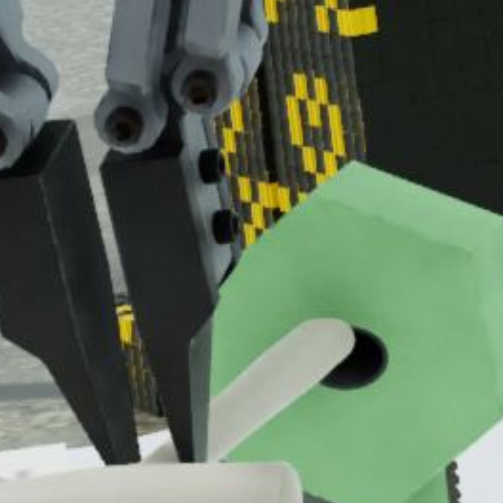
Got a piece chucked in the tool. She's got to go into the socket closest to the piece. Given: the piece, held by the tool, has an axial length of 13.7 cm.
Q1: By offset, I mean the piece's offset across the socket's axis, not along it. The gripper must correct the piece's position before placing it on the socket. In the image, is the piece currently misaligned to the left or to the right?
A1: To the left

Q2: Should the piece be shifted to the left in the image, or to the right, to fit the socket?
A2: It should be shifted to the right.

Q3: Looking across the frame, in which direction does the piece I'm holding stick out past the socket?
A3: To the left.

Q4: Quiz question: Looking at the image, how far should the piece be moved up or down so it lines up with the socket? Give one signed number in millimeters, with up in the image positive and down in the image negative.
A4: -5.6 mm
